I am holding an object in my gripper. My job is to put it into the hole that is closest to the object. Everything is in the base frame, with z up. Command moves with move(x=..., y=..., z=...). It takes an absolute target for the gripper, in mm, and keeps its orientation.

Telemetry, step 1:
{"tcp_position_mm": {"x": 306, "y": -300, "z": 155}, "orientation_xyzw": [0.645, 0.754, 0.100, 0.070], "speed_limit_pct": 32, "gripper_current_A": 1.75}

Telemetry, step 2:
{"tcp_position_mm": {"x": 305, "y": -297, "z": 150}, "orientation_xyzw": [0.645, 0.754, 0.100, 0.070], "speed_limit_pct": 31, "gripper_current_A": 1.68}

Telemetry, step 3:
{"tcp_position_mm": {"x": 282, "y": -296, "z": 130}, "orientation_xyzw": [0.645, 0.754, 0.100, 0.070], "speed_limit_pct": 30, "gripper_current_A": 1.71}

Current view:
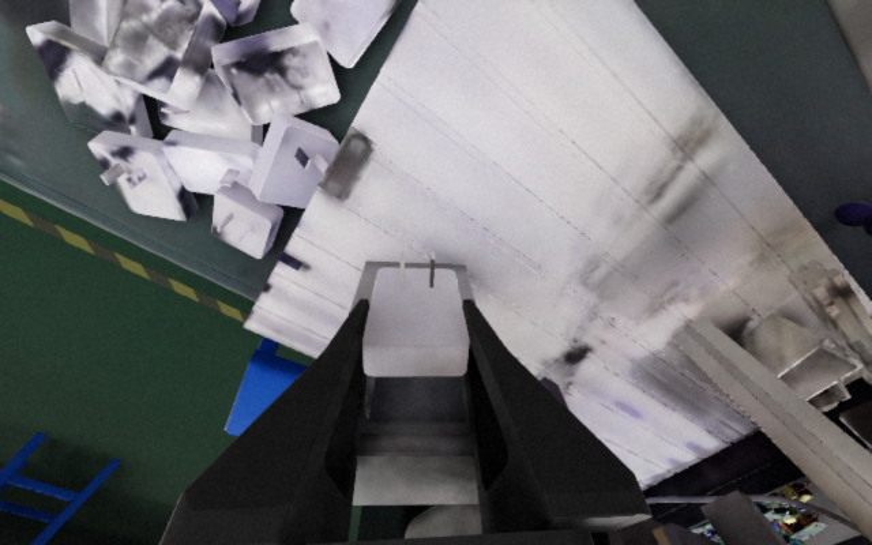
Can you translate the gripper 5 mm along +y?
move(x=282, y=-291, z=130)
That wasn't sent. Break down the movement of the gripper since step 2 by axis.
{"x": -23, "y": 1, "z": -20}
